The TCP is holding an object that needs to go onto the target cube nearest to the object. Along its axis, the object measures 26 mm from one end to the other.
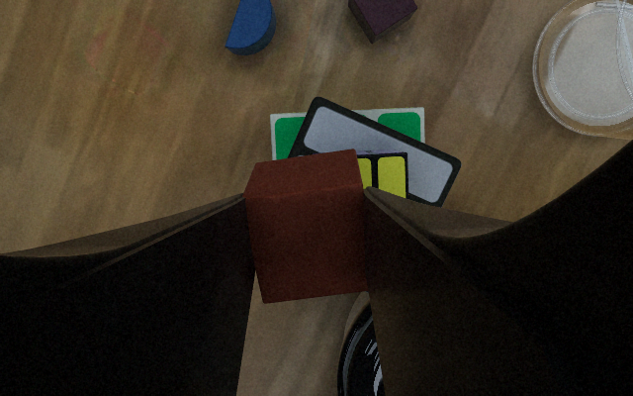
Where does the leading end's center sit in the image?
(312, 201)

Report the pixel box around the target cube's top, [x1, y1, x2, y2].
[306, 152, 411, 256]

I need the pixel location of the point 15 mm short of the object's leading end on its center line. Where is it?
(311, 226)

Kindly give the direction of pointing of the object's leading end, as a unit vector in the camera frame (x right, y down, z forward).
[0.01, -0.37, 0.93]

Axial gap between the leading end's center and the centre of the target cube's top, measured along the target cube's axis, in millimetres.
Hard to tell from nearly end-on: about 5 to 21 mm. A side view would settle it.

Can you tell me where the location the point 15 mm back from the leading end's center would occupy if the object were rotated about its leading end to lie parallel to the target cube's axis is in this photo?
(310, 210)

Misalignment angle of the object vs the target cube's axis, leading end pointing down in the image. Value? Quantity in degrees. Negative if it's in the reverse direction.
-14

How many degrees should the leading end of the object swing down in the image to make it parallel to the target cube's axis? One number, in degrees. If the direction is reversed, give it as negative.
14

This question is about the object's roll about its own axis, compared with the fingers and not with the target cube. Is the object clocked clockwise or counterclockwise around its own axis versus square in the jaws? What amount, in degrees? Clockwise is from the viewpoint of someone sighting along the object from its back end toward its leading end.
6 deg counterclockwise

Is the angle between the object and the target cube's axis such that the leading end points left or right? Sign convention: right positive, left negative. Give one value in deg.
-1

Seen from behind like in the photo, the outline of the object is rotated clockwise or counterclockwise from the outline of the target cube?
counterclockwise

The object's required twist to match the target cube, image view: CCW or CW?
CW

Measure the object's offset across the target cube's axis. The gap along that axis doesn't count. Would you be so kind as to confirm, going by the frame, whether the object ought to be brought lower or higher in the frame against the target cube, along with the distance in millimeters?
Lower, 3 mm

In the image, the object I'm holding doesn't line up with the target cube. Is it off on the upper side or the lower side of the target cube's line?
upper
